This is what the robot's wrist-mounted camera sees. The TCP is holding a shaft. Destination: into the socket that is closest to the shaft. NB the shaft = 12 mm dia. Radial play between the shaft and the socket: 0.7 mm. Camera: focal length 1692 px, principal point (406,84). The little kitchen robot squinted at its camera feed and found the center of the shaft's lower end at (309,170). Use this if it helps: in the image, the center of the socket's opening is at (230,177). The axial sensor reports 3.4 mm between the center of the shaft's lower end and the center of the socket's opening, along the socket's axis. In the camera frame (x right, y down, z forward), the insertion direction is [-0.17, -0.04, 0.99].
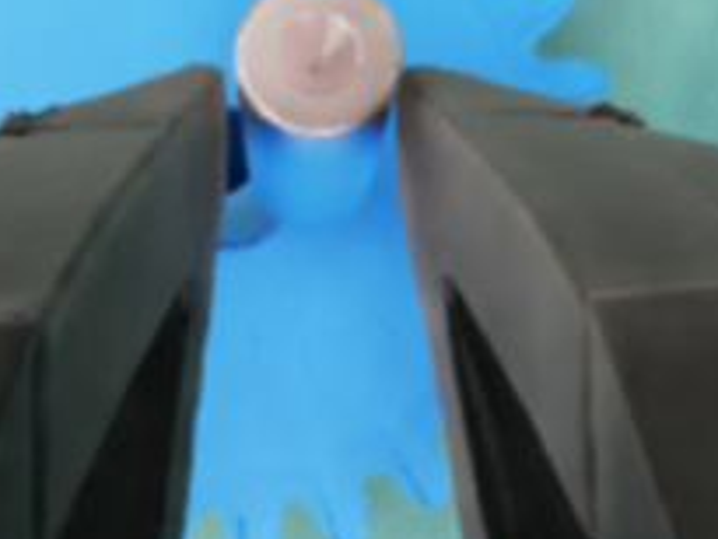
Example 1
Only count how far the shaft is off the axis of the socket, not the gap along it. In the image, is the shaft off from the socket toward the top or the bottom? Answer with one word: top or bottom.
top
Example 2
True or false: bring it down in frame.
True
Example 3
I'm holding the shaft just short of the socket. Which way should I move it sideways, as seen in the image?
Left.
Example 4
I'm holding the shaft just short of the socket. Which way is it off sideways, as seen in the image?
Right.
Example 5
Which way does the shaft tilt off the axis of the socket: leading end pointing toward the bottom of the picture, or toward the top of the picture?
Down
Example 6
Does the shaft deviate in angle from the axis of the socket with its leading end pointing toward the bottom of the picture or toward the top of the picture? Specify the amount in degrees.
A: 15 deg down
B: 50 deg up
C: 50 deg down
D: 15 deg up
A
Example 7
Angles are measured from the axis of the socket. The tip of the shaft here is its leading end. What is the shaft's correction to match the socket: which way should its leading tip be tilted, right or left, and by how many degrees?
Left, 5 degrees
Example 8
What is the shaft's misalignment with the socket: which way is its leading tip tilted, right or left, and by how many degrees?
Right, 5 degrees
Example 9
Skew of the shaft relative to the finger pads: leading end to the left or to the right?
Left
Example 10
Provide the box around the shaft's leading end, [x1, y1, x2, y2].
[249, 111, 369, 230]
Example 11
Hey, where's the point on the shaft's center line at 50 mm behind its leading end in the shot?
(318,53)
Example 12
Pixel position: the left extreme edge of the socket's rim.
(162,178)
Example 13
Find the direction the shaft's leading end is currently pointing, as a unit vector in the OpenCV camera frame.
[-0.07, 0.22, 0.97]
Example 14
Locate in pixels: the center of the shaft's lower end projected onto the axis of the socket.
(233,180)
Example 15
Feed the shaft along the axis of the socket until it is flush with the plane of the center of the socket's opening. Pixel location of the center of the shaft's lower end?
(306,167)
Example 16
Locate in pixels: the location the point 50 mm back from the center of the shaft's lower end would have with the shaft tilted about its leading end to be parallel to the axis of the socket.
(388,231)
